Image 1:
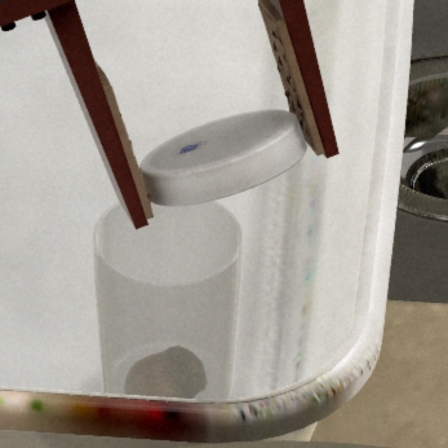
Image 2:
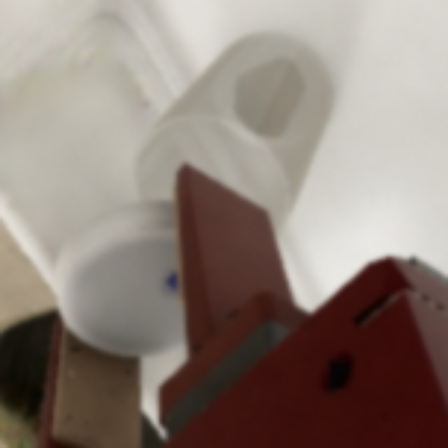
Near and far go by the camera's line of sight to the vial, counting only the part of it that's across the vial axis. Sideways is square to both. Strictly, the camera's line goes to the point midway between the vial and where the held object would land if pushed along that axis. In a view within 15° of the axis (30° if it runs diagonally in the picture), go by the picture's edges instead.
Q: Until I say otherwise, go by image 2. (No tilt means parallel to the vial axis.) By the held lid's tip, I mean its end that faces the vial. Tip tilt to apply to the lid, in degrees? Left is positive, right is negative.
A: -27°
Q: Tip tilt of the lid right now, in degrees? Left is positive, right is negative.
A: +27°
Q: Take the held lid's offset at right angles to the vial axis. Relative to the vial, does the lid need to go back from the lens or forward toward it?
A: Forward toward the lens, 16.2 mm.
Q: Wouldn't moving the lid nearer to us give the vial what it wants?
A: Yes
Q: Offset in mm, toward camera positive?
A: -16.2 mm
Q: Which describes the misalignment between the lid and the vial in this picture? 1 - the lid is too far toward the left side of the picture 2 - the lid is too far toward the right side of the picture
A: 1
